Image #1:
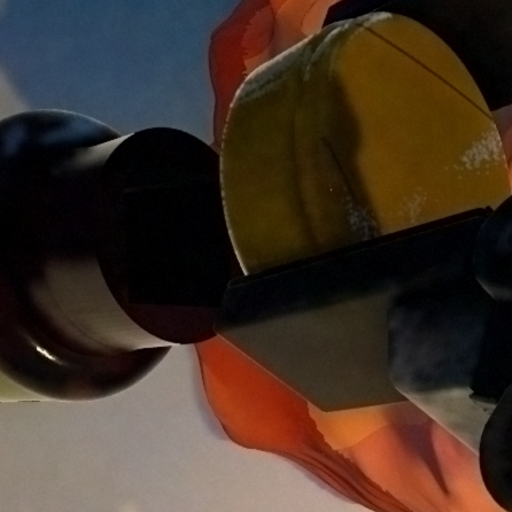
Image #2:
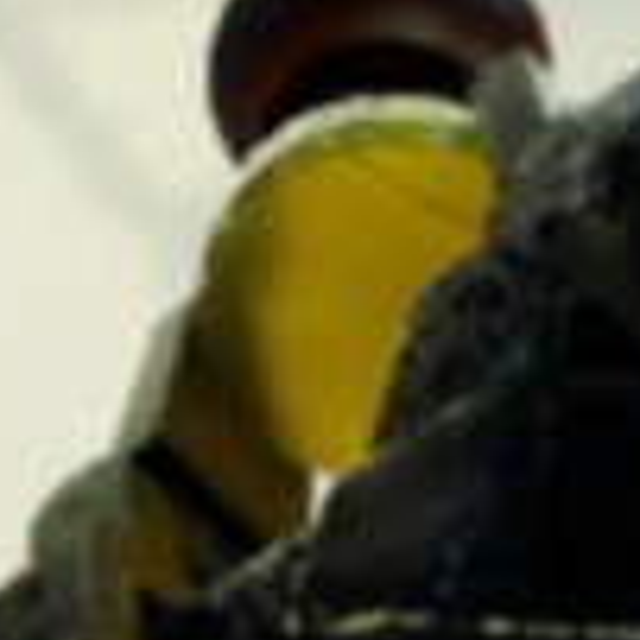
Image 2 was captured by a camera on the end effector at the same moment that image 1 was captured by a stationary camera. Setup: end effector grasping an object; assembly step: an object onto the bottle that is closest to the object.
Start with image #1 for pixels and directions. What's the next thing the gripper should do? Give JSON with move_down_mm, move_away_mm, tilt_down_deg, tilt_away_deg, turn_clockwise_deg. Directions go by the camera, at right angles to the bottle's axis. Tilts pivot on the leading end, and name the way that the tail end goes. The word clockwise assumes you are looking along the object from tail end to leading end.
{"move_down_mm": -0.2, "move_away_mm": -0.5, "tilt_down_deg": 6, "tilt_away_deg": 0, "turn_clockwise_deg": 0}
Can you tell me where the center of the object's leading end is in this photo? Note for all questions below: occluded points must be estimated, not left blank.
(332, 209)
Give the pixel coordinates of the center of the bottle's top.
(180, 237)
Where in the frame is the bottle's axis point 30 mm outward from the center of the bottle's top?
(329, 207)
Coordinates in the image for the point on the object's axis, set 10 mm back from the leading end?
(391, 188)
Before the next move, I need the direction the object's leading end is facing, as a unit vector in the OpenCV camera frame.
[-0.72, 0.08, 0.69]
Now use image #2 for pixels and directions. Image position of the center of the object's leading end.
(392, 267)
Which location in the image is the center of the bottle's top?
(383, 159)
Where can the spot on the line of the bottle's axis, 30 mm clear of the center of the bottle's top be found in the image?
(388, 264)
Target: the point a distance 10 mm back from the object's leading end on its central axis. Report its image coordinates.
(395, 301)
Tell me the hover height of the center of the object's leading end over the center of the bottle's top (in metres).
0.0301
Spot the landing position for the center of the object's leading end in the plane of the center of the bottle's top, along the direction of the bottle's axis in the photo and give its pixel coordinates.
(387, 161)
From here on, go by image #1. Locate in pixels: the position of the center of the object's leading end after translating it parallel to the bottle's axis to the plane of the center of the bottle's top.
(183, 238)
